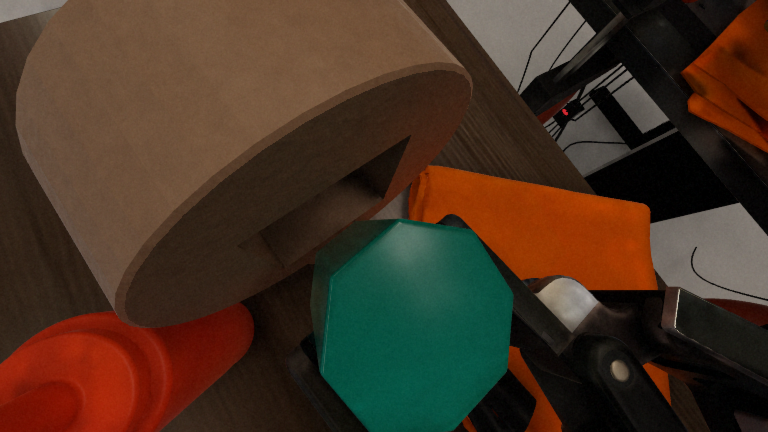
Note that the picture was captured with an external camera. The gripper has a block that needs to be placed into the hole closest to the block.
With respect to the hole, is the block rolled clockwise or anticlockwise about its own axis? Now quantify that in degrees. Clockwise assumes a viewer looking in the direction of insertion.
Anticlockwise, 2 degrees

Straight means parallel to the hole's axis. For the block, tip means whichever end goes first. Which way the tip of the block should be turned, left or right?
It should be turned to the right.

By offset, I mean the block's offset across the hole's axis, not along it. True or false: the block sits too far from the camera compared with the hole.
False

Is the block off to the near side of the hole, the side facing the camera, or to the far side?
near

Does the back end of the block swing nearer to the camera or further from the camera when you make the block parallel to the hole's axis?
Nearer

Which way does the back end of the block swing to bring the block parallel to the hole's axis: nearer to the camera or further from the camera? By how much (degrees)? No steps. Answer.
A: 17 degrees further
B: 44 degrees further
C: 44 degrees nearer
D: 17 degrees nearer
D

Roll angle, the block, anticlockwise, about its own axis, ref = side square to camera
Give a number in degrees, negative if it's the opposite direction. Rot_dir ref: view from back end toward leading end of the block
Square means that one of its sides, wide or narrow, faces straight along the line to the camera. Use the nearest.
-5

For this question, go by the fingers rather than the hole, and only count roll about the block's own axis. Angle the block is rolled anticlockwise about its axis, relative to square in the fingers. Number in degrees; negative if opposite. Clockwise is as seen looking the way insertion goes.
0

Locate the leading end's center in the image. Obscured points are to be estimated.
(346, 239)

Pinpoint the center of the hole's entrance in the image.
(335, 214)

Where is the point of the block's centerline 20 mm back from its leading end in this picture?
(396, 301)

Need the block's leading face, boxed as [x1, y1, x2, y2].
[311, 212, 405, 283]

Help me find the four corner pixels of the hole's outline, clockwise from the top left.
(235, 246), (412, 133), (383, 199), (284, 268)

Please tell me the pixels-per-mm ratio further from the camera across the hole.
0.9

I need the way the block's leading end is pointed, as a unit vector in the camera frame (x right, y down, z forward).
[-0.60, -0.79, -0.16]

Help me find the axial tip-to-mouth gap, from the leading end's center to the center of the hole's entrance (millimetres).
8.8 mm

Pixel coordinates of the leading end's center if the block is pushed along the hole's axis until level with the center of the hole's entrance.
(325, 211)
